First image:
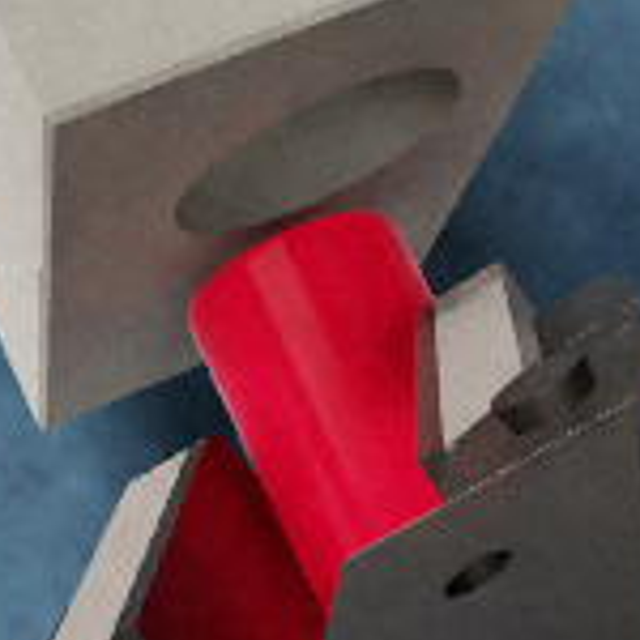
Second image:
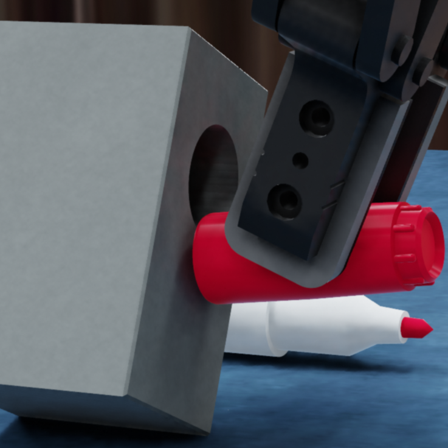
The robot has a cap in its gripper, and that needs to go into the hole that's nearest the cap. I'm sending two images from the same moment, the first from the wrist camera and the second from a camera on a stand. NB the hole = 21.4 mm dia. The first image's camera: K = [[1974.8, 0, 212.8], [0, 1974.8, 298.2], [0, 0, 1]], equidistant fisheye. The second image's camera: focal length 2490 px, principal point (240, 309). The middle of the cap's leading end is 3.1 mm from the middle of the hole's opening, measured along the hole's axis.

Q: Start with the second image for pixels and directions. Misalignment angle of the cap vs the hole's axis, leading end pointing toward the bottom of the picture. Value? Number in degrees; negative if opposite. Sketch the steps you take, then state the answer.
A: Leading end at (211, 258)
30 mm back along its center line: (361, 249)
If it were straight, that would be at (361, 269)
The difference has a component of 20.5 px toward the top of the picture
At about 5.55 px/mm, that's 20.5 / 5.55 = 3.7 mm
Its tail end leans asin(3.7 / 30) = 7° that way, so its leading end points toward the bottom of the picture
Answer: 7

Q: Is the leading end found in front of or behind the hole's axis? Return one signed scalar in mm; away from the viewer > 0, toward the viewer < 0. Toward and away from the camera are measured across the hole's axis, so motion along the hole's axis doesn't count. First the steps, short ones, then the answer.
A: The second image: leading end at (211, 258), hole at (213, 181)
The first image: leading end at (291, 273), hole at (320, 153)
Let g be the gap along the axis, d the offset away from the second image's camera, and s the offset downward in the second image
s ≈ 14.4 mm
In the second image it looks 0.5 mm out along the axis: 0.9 g + 0.43 d - 0.01 s = 0.5
In the first image it looks -5.9 mm across the axis (right is positive): 1.0 d - 0.05 s = -5.9
Solving: g = 3.2 mm, d = -5.2 mm
Answer: -5.2

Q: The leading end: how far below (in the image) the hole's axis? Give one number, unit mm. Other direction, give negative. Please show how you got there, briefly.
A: Leading end at (211, 258), hole at (213, 181)
Gap along the axis ≈ 3.1 mm
Pushed straight in, it lands at (197, 257)
Its miss has a component of 77.2 px toward the bottom of the picture
Scale that way ≈ 5.36 px/mm
Offset = 77.2 / 5.36 = 14.4 mm
Answer: 14.4
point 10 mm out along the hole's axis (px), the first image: (386, 284)
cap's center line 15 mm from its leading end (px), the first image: (378, 451)
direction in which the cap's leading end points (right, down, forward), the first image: [-0.40, -0.84, 0.36]
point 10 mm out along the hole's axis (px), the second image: (262, 184)
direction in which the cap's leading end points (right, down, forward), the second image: [-0.91, 0.05, 0.42]
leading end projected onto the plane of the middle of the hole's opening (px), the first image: (273, 237)
